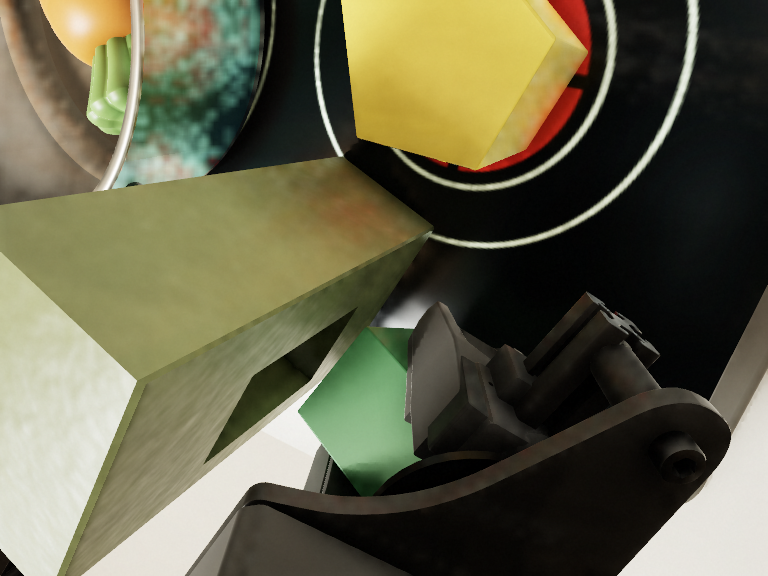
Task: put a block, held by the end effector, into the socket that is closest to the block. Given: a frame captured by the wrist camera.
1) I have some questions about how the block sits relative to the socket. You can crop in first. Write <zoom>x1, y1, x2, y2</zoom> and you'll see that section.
<zoom>150, 166, 560, 576</zoom>
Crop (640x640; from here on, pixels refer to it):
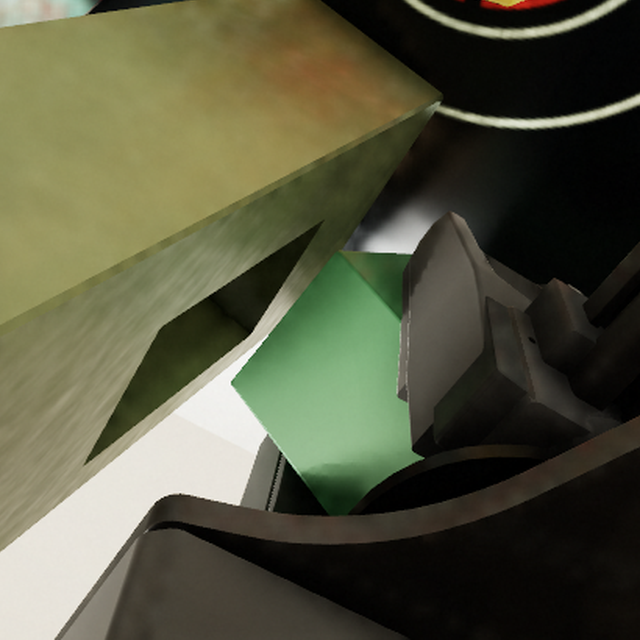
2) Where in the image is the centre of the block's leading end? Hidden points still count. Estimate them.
[351, 311]
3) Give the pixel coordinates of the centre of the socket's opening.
[214, 332]
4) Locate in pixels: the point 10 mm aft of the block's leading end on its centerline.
[392, 358]
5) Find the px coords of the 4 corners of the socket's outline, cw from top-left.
[160, 327], [325, 218], [250, 335], [81, 468]
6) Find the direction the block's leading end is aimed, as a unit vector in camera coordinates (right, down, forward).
[-0.63, -0.65, 0.42]
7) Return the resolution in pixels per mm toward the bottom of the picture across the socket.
7.2
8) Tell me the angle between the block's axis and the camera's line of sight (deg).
70.7°
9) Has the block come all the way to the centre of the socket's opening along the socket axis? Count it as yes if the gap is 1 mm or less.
no
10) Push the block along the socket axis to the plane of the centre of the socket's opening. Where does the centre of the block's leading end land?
[293, 262]
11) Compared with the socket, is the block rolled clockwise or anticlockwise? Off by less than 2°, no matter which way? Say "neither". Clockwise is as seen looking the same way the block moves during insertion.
clockwise
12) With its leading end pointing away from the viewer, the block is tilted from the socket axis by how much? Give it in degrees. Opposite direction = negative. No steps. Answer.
+13.2
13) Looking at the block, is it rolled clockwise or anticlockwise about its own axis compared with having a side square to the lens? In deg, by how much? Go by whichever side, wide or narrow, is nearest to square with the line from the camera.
anticlockwise, 23.6°
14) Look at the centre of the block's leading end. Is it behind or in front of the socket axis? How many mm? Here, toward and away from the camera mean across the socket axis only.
behind, 11.1 mm
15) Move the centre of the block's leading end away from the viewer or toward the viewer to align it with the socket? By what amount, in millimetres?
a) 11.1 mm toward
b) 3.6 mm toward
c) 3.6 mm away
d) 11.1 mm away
a
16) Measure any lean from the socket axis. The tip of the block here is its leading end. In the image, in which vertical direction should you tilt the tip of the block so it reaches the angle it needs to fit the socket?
Down
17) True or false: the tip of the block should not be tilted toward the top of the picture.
True
